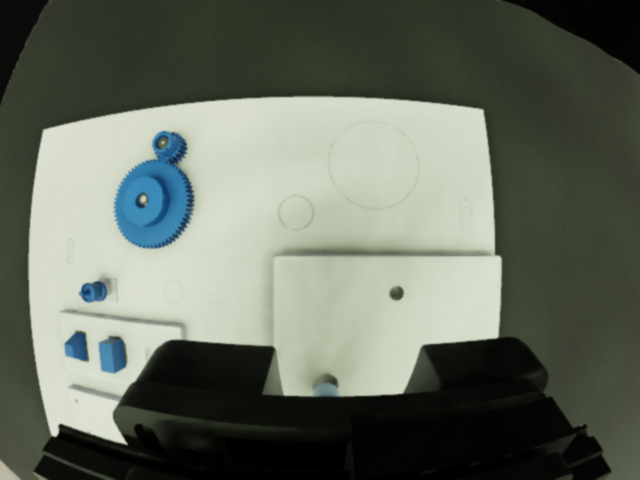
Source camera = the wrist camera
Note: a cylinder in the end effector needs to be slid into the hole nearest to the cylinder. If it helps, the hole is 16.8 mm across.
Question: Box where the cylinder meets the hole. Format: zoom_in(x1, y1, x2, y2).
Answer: zoom_in(280, 330, 380, 430)
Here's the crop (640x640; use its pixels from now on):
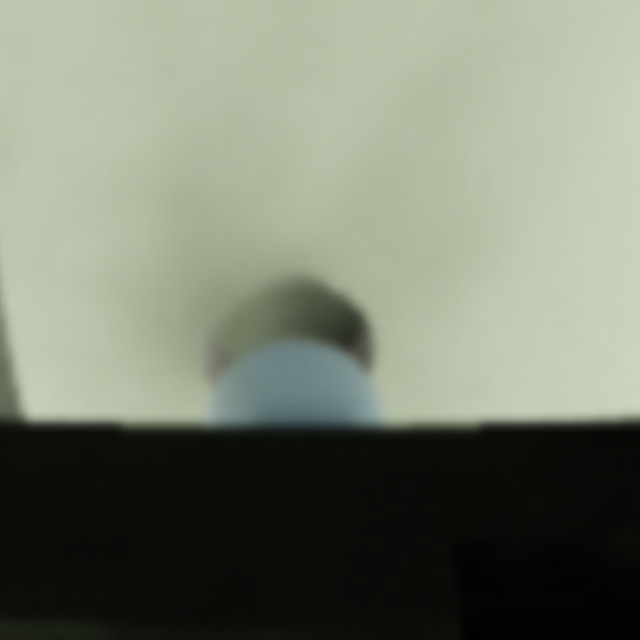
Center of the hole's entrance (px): x=288, y=354
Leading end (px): x=294, y=419
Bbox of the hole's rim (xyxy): [202, 276, 373, 430]
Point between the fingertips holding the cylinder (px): x=297, y=497
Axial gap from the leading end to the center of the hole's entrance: 17 mm
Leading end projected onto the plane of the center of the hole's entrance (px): x=291, y=352
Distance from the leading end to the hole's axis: 0 mm
